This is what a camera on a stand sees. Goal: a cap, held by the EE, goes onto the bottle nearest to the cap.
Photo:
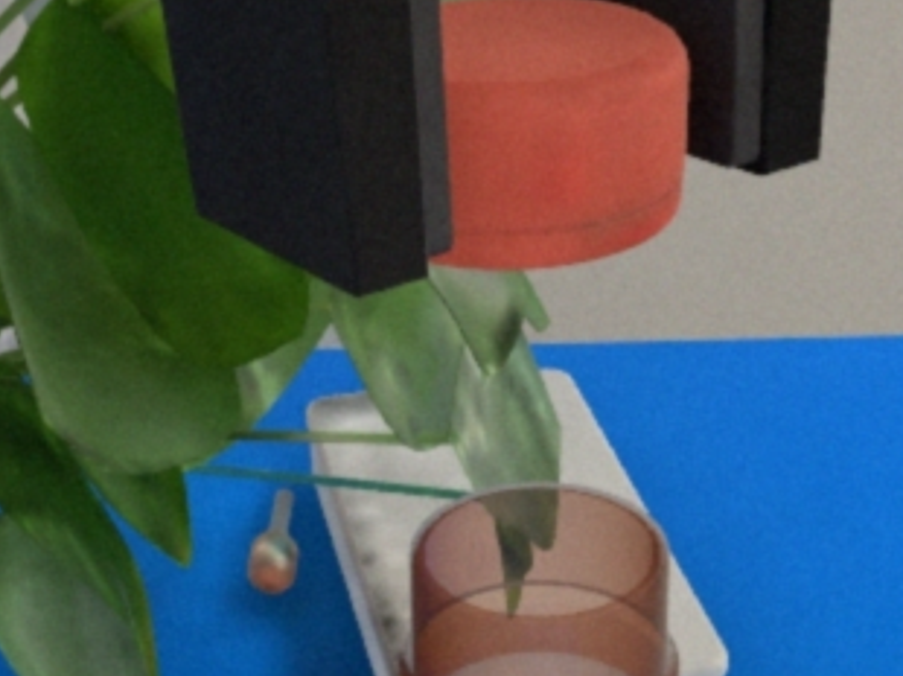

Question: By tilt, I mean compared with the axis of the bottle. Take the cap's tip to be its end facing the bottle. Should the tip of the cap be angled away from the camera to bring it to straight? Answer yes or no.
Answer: yes
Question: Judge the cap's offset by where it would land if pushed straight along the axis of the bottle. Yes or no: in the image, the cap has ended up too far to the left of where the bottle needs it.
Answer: Yes
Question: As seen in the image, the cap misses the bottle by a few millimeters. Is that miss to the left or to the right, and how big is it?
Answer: To the left, 3 mm
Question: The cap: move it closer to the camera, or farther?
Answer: Closer
